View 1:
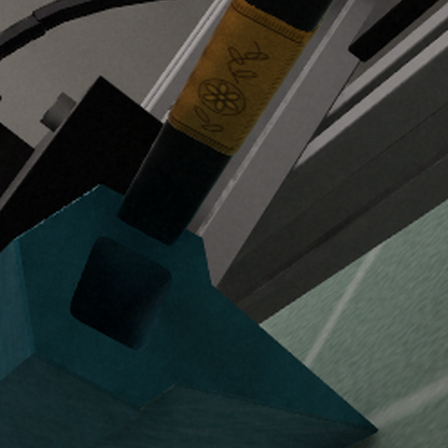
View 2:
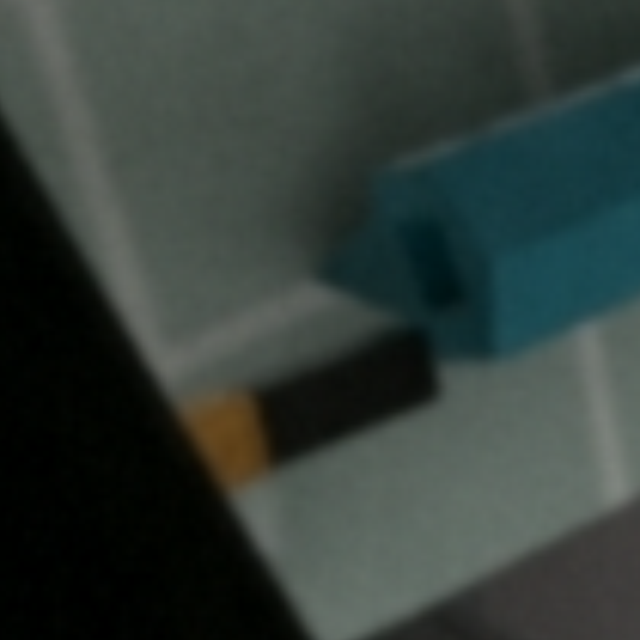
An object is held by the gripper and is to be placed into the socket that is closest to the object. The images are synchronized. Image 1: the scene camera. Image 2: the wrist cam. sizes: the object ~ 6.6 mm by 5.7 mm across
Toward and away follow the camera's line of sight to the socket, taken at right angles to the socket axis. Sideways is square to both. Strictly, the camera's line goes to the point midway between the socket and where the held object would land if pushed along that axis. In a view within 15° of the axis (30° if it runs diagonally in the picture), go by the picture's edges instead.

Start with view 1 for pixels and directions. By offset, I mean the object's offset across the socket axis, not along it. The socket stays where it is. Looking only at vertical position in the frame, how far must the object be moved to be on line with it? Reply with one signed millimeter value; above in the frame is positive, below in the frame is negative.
-3.5 mm

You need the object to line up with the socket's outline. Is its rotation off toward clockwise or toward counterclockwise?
It's off toward clockwise.

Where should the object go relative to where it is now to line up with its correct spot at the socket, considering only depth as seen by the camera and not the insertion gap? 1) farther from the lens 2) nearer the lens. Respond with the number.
2

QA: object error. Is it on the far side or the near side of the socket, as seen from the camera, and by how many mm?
Far side, 5.4 mm

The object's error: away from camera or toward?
Away from the camera.

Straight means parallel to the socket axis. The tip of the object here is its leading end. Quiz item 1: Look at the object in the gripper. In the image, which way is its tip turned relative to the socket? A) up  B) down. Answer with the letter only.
B

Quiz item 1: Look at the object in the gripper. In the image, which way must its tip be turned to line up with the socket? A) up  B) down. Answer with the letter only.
A

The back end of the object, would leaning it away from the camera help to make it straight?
Yes
